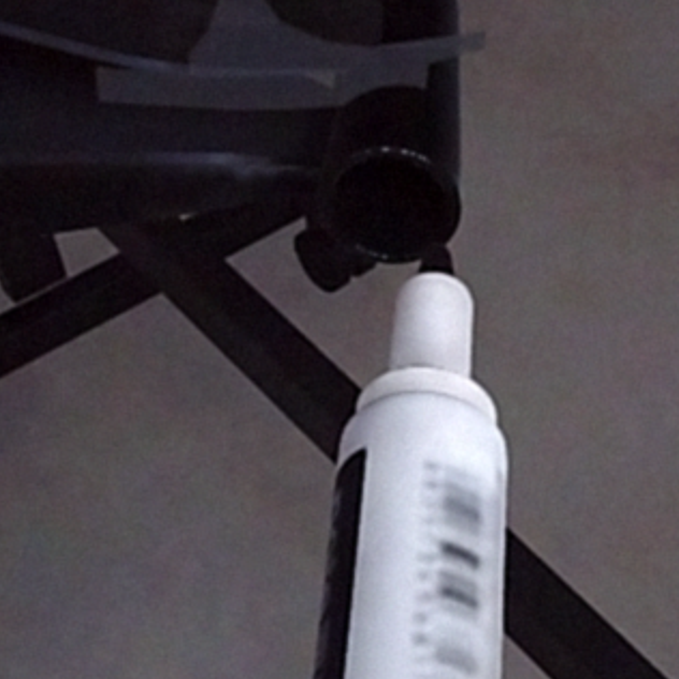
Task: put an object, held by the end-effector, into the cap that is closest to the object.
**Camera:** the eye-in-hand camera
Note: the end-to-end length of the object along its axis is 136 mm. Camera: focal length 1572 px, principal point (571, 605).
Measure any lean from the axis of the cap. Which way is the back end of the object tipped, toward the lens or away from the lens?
Away from the lens
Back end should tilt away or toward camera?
toward
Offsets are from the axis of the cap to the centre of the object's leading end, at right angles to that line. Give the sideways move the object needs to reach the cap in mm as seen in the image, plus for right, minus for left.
-5.1 mm
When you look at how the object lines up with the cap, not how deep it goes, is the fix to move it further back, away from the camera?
No
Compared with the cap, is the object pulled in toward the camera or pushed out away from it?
Pushed out
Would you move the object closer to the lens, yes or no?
Yes
